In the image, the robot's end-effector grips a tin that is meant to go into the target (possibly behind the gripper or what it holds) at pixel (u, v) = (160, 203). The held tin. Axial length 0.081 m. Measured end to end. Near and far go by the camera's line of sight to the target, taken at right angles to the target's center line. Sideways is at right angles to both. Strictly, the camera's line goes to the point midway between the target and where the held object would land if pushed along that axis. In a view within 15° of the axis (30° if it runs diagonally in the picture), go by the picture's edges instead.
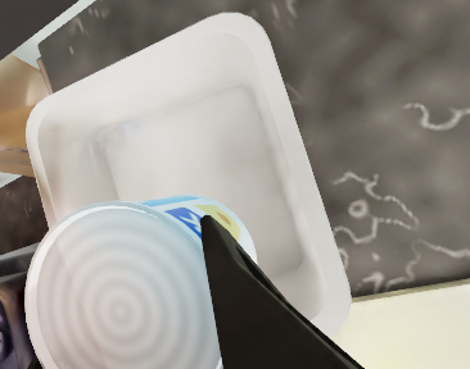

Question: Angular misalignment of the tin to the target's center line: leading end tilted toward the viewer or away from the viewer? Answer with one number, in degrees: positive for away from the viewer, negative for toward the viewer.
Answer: +1.5
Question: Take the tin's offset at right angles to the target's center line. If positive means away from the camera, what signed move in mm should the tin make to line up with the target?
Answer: +1.3 mm
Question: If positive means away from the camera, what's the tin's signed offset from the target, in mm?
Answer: -1.3 mm
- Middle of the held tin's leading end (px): [188, 260]
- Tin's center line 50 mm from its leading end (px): [152, 287]
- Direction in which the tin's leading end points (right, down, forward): [0.33, 0.00, 0.94]
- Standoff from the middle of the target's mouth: 2.9 mm
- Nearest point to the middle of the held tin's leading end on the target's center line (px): [158, 204]
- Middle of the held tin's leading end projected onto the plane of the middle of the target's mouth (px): [189, 259]
